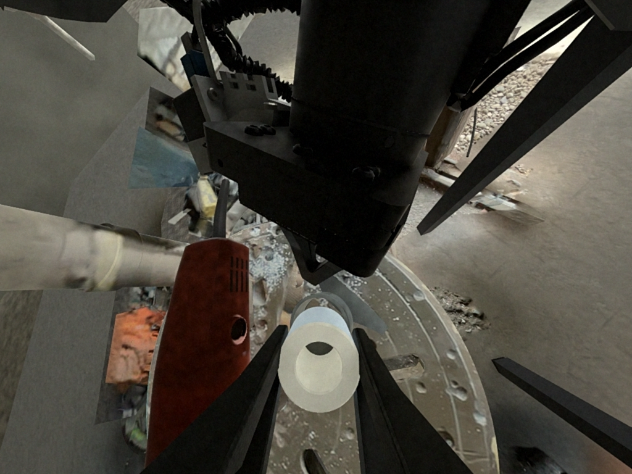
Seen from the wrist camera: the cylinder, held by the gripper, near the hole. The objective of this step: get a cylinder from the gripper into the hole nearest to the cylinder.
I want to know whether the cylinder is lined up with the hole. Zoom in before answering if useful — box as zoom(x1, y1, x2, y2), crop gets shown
zoom(280, 260, 430, 410)
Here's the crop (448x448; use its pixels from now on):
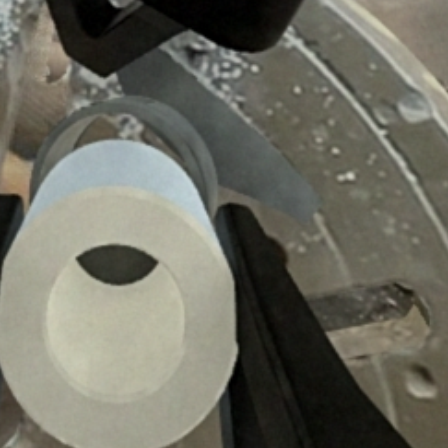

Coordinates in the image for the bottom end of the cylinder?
(117, 229)

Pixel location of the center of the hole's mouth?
(113, 198)

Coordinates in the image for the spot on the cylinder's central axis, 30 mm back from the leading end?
(115, 312)

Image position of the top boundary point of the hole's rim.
(113, 112)

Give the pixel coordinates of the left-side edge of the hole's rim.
(37, 193)

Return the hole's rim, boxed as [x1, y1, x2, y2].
[37, 112, 195, 290]

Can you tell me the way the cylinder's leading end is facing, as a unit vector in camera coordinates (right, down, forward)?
[0.03, 0.15, 0.99]

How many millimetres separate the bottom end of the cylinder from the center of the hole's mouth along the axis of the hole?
8.1 mm

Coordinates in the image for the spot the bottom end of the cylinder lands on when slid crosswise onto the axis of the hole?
(102, 208)

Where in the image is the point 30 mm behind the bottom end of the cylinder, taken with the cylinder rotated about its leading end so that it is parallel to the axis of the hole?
(64, 288)

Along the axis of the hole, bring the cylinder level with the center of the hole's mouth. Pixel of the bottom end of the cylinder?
(127, 218)

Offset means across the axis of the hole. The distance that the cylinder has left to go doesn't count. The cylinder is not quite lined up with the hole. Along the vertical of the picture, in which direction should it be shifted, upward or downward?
Upward

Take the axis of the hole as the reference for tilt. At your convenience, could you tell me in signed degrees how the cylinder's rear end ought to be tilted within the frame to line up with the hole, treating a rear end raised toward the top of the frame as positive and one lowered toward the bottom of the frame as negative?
+5.0°

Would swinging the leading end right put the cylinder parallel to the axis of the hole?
Yes

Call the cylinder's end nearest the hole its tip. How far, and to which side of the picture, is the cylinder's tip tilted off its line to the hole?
14.3° to the left
